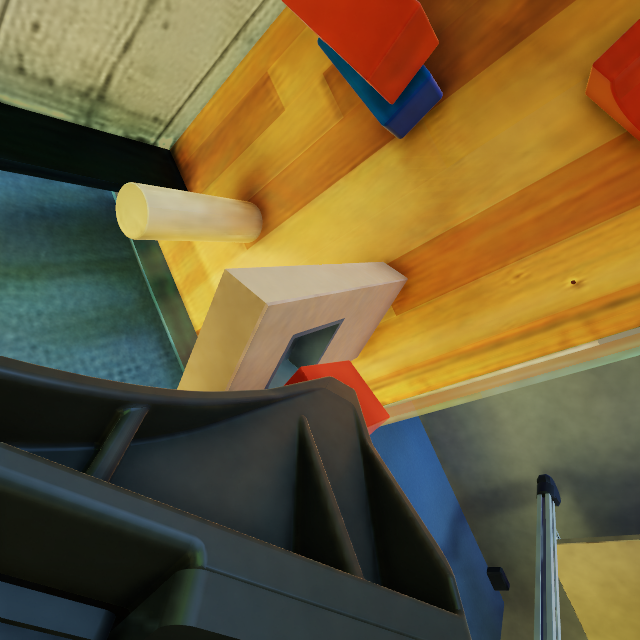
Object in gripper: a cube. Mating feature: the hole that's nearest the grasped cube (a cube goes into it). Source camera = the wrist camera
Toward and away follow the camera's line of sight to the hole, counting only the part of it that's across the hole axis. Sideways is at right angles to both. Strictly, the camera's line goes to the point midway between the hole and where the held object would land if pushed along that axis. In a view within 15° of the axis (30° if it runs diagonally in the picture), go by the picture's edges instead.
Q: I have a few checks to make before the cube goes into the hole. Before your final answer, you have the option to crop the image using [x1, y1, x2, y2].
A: [210, 270, 390, 450]
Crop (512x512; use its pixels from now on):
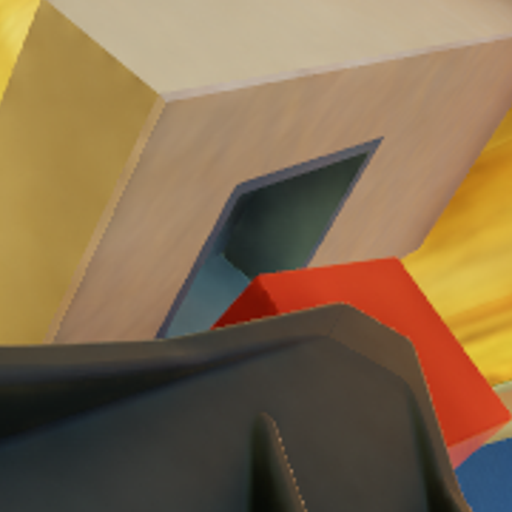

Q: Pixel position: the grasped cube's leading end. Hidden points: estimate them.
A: [271, 327]

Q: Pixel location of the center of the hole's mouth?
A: [262, 258]

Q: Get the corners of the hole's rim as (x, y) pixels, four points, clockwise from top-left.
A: [239, 194], [370, 150], [279, 305], [141, 378]

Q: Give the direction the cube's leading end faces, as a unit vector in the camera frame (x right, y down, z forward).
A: [-0.54, -0.73, 0.42]

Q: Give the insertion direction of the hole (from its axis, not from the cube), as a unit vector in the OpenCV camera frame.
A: [-0.74, -0.59, 0.34]

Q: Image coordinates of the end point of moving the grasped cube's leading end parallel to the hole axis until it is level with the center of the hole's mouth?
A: [220, 282]

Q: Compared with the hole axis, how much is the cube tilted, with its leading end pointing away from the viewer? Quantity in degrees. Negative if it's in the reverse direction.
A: 4.0

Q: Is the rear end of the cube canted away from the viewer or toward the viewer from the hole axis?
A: toward

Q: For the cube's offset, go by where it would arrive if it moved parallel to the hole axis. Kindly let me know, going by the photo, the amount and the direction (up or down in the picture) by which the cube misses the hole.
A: Down, 7 mm

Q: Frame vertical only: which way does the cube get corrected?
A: Toward the top

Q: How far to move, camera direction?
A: 7 mm away from the camera.

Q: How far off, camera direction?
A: 7 mm too close to the camera.

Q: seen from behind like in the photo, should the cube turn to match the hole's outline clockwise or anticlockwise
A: anticlockwise

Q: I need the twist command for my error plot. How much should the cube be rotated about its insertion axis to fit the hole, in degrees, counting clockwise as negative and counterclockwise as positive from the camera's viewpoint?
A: 2.4°

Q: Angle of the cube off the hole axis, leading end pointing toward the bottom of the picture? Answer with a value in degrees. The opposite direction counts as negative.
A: -14.4
